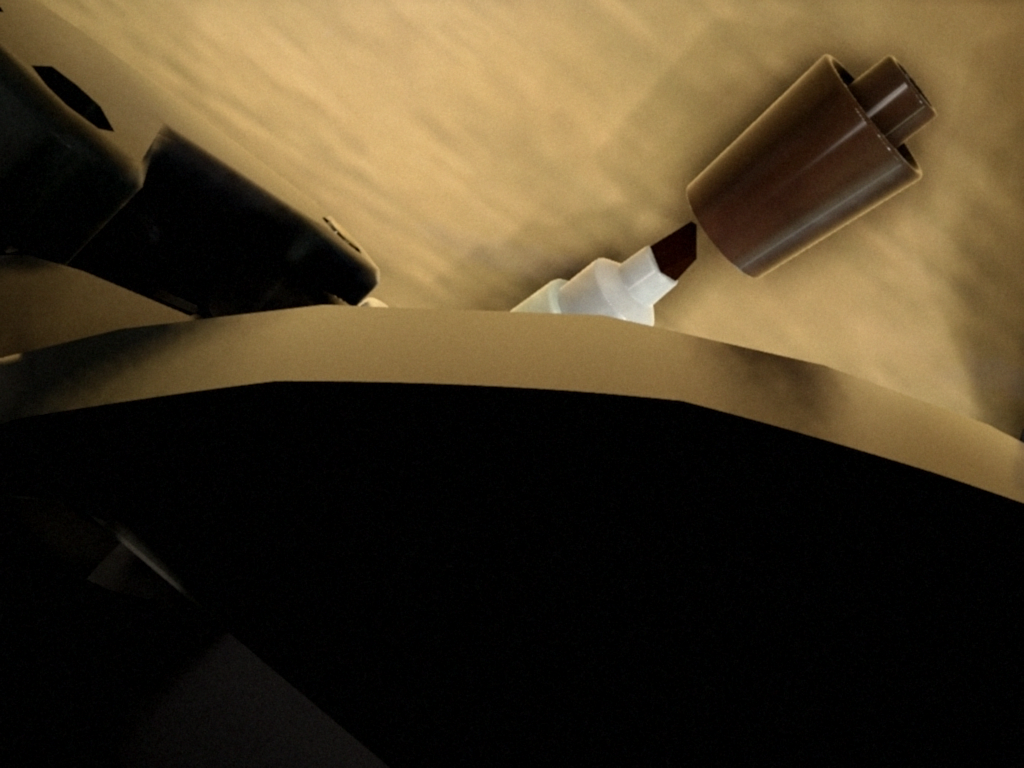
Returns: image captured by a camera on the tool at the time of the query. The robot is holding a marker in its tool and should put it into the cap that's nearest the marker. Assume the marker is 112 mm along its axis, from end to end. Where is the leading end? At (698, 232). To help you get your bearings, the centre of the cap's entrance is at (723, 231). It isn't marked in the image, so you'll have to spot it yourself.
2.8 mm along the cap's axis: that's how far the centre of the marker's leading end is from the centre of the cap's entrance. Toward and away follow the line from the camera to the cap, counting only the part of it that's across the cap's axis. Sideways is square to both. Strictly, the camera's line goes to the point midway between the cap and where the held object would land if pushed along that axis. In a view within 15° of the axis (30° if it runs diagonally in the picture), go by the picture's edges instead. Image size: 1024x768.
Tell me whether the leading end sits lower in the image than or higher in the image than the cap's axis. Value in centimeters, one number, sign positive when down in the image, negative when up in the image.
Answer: -0.20

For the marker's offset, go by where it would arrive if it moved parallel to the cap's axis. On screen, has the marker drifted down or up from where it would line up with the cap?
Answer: Up
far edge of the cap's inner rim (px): (734, 223)
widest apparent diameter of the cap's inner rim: 106 px
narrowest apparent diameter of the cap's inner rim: 27 px
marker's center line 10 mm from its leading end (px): (642, 276)
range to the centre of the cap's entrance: 13.9 cm
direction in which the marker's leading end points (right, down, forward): [0.69, -0.54, -0.49]
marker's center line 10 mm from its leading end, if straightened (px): (642, 276)
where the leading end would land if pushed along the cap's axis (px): (715, 219)
